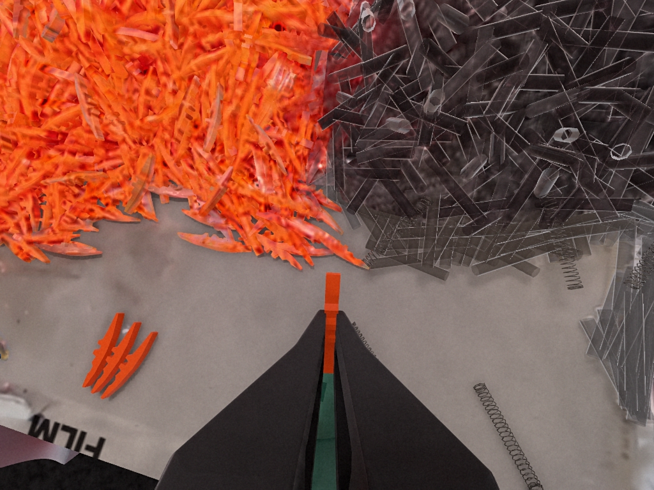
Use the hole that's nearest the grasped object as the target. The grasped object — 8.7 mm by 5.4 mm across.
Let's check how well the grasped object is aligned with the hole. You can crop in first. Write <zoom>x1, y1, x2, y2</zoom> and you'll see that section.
<zoom>240, 300, 420, 480</zoom>
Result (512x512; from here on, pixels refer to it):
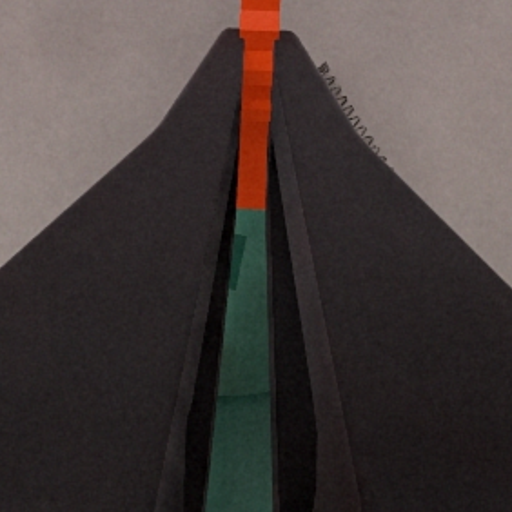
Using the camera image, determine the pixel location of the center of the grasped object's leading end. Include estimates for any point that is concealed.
[249, 204]
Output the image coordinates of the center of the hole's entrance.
[216, 256]
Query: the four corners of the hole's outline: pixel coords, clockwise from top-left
[199, 225], [246, 236], [235, 290], [184, 278]
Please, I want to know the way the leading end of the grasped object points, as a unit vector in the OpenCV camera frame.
[-0.04, 0.93, 0.37]
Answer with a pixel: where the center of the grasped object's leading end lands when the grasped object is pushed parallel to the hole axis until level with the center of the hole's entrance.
[237, 279]
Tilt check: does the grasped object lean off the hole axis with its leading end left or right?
Right
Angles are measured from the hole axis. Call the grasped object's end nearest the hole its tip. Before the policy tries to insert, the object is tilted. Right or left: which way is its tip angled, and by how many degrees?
Right, 4.8 degrees
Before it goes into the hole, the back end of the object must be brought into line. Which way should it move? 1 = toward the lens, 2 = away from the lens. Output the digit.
2
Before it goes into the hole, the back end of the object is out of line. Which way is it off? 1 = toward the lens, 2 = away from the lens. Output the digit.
1
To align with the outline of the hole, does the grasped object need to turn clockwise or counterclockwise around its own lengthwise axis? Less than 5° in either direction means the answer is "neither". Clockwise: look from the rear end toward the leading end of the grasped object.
Clockwise
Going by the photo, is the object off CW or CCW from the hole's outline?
It's off 8.3° CCW.
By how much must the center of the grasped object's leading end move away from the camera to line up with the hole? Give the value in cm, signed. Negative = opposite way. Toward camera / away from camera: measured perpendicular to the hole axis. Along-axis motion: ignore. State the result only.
+0.38
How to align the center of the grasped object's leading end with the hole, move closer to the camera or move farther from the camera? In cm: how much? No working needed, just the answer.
Farther, 0.38 cm
